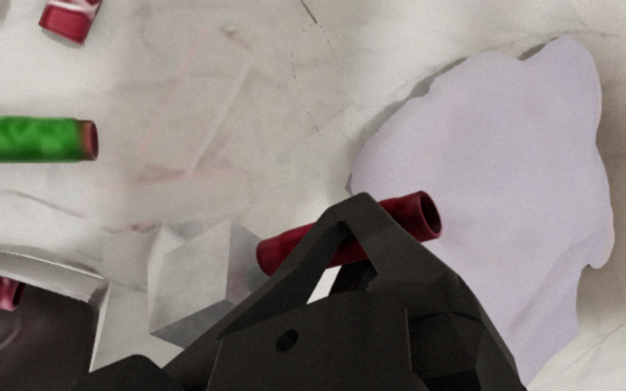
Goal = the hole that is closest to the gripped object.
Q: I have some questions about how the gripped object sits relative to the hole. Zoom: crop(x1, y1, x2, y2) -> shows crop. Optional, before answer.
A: crop(160, 80, 440, 360)
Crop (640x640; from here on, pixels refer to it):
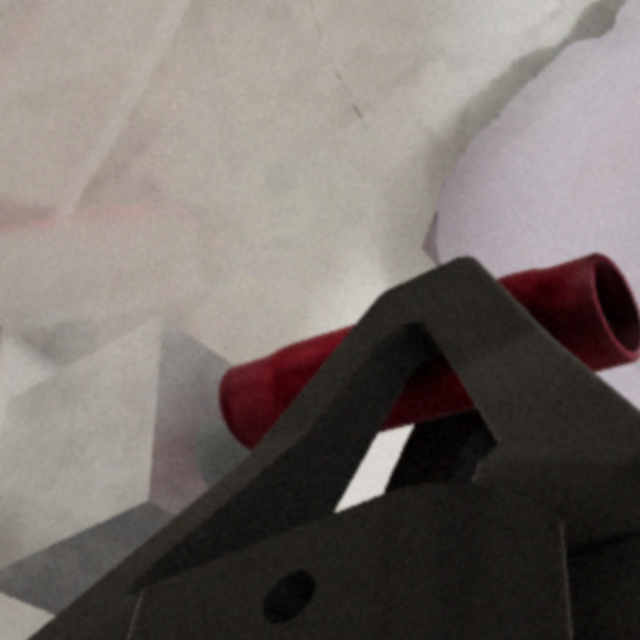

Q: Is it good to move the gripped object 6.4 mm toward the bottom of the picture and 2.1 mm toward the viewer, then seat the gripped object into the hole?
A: No. Tilt the gripped object's rear end 8° toward the top of the picture and 6° away from the viewer, pivoting on its leading end. Then make that move, and guide it straight in.
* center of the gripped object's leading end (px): [252, 410]
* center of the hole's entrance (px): [234, 468]
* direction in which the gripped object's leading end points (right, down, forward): [-0.80, 0.28, 0.53]
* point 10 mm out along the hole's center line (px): [288, 443]
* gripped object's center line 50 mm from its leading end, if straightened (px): [555, 263]
